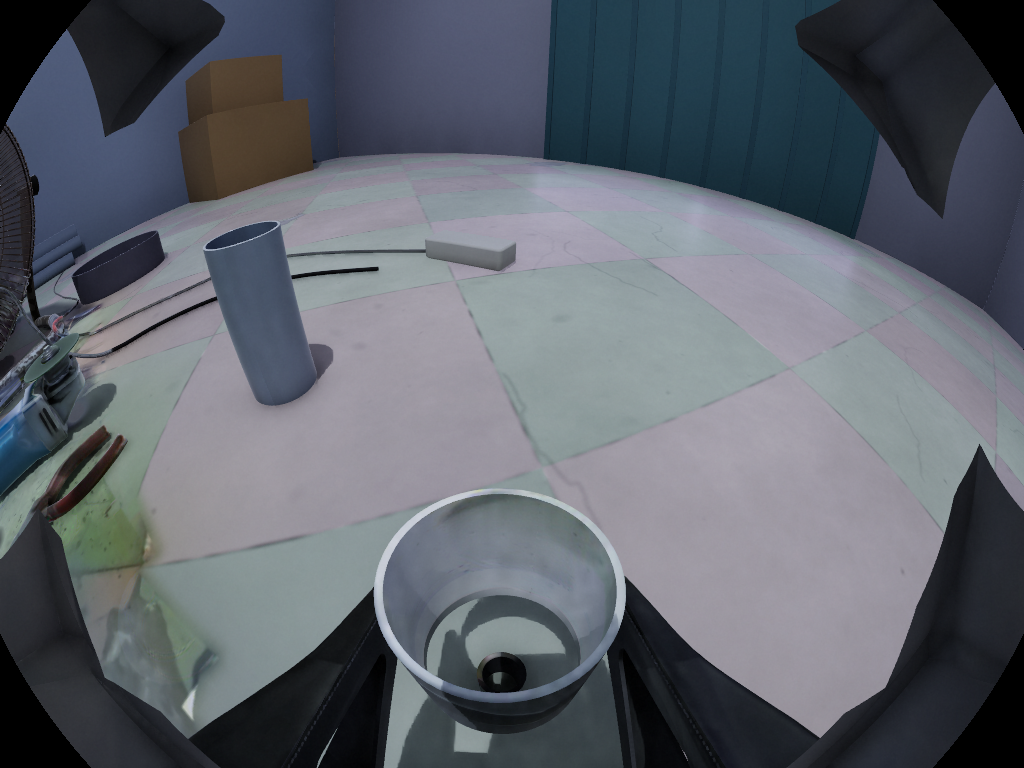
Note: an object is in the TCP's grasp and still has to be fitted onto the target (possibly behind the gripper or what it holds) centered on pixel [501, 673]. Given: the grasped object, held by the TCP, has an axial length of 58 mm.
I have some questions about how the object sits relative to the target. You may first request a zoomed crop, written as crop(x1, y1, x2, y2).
crop(400, 498, 670, 768)
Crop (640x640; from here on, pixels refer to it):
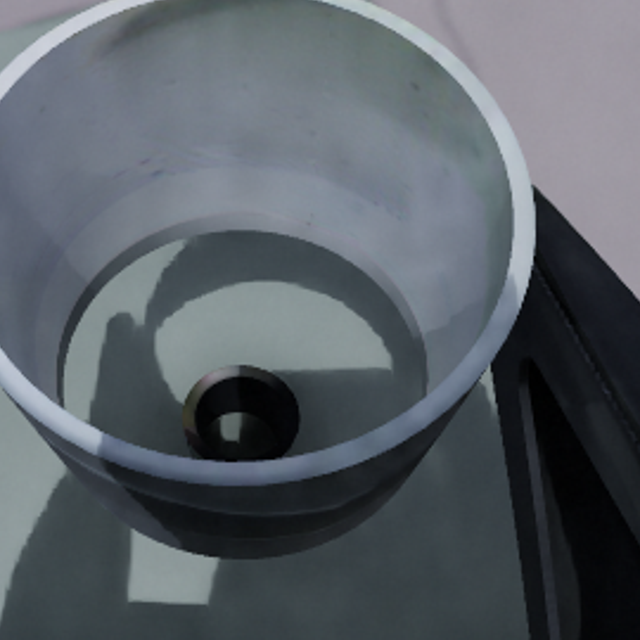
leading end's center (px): [242, 380]
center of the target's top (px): [240, 416]
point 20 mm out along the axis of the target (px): [242, 394]
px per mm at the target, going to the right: 6.6

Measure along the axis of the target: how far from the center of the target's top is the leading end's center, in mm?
Can't tell exactly when looking along the axis: probably 4 to 20 mm. A side view would settle it.
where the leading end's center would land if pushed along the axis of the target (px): [241, 400]

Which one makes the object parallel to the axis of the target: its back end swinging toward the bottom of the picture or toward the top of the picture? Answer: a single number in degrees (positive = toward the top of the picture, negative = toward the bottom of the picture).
-5

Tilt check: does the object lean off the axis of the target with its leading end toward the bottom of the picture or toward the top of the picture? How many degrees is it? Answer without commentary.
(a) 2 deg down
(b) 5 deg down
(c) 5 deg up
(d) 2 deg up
b

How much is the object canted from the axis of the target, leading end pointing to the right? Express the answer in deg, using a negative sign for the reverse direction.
1

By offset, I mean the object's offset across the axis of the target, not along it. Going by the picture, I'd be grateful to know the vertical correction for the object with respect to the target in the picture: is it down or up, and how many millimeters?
Down, 2.9 mm

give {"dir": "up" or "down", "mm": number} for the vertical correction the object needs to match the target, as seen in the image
{"dir": "down", "mm": 2.9}
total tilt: 5 deg
